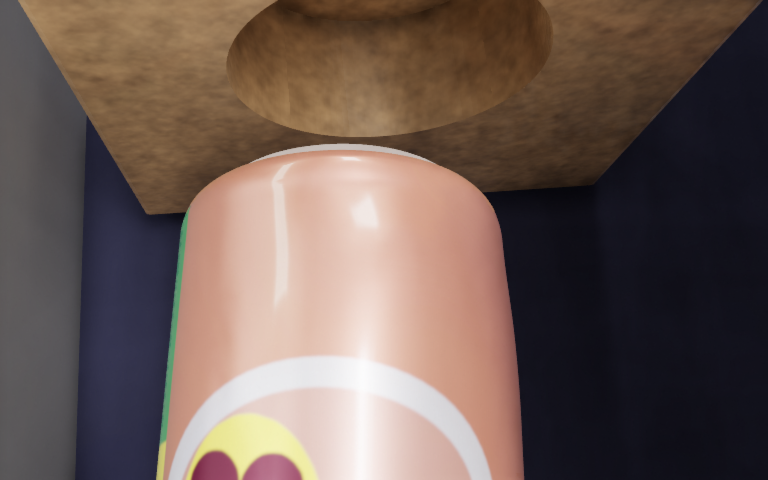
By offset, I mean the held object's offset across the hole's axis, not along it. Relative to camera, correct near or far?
Near
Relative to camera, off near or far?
Far
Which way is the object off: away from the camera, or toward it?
away
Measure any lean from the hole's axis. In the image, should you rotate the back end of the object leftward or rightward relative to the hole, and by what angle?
Rightward, 5.2°
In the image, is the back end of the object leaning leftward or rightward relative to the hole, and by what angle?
Leftward, 5.2°
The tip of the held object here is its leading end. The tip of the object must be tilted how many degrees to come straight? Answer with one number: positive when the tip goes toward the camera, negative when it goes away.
+5.6°
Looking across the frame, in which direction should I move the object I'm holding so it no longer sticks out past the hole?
To the right.
